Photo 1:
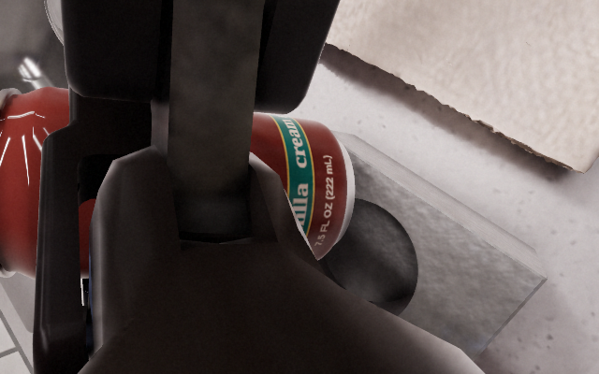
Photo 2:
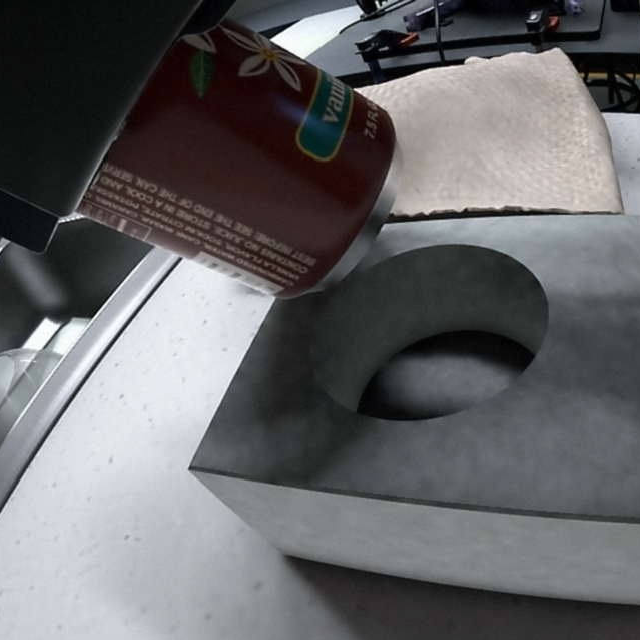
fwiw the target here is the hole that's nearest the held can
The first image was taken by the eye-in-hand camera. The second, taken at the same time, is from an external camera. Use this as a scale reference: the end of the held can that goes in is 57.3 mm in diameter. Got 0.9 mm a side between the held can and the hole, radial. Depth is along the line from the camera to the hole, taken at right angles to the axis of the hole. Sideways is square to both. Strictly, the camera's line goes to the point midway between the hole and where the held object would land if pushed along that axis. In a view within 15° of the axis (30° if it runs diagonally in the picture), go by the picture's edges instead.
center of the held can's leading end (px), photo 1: (323, 191)
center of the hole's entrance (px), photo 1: (350, 263)
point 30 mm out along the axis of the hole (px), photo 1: (322, 281)
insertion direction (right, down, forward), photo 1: [0.47, -0.06, 0.88]
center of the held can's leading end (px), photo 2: (349, 214)
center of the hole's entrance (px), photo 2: (425, 319)
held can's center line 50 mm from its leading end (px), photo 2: (181, 127)
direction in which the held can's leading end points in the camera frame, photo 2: [0.78, 0.31, 0.54]
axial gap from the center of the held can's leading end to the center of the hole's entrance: 16 mm
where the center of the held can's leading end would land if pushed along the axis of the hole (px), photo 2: (367, 258)
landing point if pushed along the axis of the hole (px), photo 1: (338, 189)
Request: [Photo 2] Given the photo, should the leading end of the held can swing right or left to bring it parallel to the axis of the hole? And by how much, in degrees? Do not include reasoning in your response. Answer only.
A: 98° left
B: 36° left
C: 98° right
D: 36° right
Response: B
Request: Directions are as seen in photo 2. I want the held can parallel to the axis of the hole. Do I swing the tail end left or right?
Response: right
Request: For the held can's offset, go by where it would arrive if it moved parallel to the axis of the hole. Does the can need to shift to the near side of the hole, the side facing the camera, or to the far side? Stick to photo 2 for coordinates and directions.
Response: near
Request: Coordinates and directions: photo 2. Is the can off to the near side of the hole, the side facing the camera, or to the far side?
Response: far
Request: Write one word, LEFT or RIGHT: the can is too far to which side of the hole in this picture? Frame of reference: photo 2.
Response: LEFT
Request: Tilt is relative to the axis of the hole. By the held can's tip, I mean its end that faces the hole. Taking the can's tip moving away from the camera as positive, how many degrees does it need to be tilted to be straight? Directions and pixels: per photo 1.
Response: 32°
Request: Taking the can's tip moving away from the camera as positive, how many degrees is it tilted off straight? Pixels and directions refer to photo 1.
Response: -32°
